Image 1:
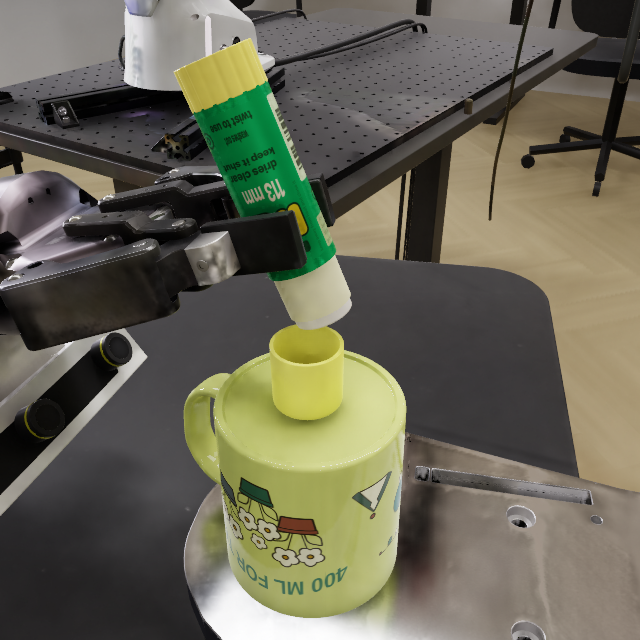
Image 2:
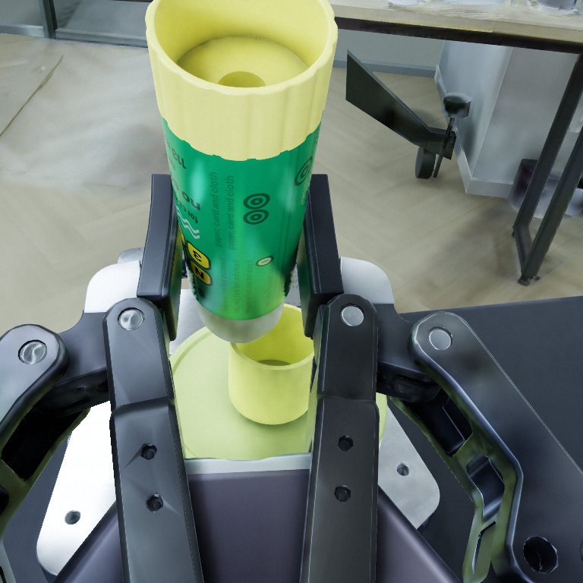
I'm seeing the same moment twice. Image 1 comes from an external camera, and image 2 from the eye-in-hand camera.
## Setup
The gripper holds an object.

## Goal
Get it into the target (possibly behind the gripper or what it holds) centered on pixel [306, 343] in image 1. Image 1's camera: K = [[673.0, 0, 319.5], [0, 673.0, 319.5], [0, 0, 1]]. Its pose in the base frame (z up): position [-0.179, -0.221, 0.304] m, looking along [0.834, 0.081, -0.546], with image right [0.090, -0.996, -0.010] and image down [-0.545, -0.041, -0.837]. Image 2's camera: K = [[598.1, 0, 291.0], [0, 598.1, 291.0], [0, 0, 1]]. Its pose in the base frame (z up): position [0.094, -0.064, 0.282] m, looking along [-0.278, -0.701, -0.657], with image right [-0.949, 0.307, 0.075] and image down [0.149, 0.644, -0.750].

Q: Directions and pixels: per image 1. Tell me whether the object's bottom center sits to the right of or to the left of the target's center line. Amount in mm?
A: 8 mm right

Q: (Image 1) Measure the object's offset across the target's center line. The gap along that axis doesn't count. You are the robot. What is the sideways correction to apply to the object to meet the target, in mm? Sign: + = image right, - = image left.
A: -8 mm

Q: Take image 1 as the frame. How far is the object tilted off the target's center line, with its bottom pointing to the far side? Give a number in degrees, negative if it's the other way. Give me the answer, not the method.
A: -9

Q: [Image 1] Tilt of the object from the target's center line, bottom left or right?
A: right

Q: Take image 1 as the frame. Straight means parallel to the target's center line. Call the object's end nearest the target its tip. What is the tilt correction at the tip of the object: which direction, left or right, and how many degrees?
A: Left, 21°

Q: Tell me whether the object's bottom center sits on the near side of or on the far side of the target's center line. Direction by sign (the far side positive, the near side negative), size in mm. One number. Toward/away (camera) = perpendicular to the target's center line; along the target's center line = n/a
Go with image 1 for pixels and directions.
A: 10
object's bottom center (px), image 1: [324, 314]
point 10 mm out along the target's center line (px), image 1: [306, 323]
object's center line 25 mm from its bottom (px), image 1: [301, 262]
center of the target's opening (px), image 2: [276, 334]
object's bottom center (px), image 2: [240, 308]
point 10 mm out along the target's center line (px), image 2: [277, 311]
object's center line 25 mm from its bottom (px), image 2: [240, 271]
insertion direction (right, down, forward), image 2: [-0.07, 0.75, 0.66]
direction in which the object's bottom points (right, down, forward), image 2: [-0.08, 0.43, 0.90]
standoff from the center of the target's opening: 8 mm
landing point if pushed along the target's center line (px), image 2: [240, 325]
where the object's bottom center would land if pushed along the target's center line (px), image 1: [324, 330]
